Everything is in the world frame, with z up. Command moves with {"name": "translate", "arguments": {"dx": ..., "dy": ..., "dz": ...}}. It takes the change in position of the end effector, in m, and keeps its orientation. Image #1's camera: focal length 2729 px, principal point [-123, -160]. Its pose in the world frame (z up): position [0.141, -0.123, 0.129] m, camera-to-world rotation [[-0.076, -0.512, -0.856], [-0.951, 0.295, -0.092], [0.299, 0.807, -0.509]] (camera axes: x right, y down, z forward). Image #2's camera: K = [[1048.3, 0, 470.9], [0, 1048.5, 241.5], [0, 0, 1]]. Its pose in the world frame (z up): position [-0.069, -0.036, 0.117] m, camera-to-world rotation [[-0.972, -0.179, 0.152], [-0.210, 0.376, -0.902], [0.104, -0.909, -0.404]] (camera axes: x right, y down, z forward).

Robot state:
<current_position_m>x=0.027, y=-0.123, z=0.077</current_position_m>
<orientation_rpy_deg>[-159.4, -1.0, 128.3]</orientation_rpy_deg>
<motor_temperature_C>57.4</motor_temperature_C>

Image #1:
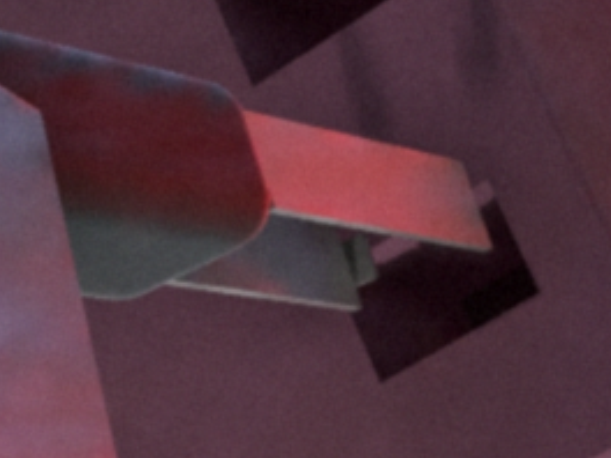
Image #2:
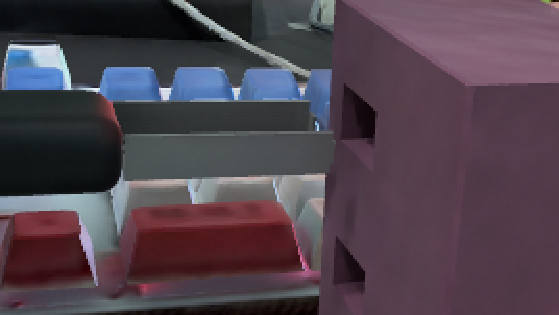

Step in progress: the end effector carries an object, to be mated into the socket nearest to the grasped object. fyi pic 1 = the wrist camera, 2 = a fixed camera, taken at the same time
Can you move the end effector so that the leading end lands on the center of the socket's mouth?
{"name": "translate", "arguments": {"dx": -0.004, "dy": -0.001, "dz": 0.002}}
